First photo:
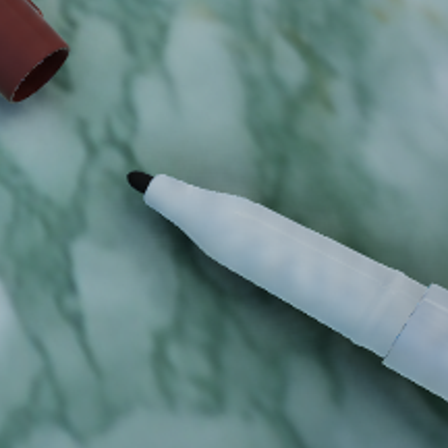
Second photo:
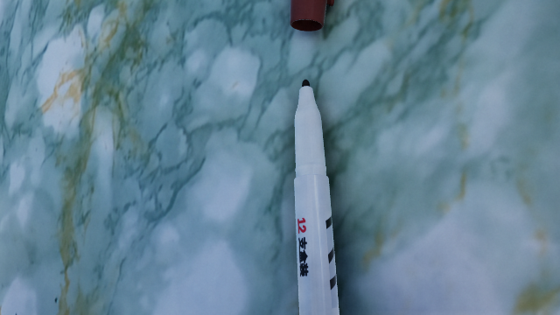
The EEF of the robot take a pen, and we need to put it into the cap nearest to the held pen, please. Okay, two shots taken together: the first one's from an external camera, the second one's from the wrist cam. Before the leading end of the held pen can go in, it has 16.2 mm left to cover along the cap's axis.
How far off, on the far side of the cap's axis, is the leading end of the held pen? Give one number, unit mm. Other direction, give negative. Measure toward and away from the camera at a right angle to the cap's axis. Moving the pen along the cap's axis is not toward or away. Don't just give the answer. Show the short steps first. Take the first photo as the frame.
The first photo: leading end at (127,174), cap at (40,75)
The second photo: leading end at (305,79), cap at (306,25)
Let g be the gap along the axis, d the offset away from the first photo's camera, and s the offset downward in the first photo
s ≈ 1.2 mm
In the first photo it looks 16.4 mm out along the axis: 0.97 g + 0.25 d = 16.4
In the second photo it looks 0.9 mm across the axis (right is positive): 0.67 d - 0.75 s = 0.9
Solving: g = 16.2 mm, d = 2.7 mm
=> 2.7
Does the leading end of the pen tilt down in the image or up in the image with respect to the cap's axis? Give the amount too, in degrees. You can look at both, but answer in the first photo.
down, 17°
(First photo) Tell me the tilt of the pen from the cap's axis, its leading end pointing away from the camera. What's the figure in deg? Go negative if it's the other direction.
9
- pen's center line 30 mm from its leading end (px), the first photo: (379,308)
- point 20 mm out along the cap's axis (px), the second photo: (301,89)
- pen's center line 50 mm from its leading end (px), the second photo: (314,239)
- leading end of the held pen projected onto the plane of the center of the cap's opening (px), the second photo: (309,28)
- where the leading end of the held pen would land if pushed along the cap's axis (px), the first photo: (37,85)
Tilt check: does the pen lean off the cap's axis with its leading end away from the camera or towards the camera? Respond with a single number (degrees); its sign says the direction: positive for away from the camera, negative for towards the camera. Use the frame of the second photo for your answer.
18
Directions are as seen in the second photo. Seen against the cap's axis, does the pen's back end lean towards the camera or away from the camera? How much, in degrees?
towards, 18°
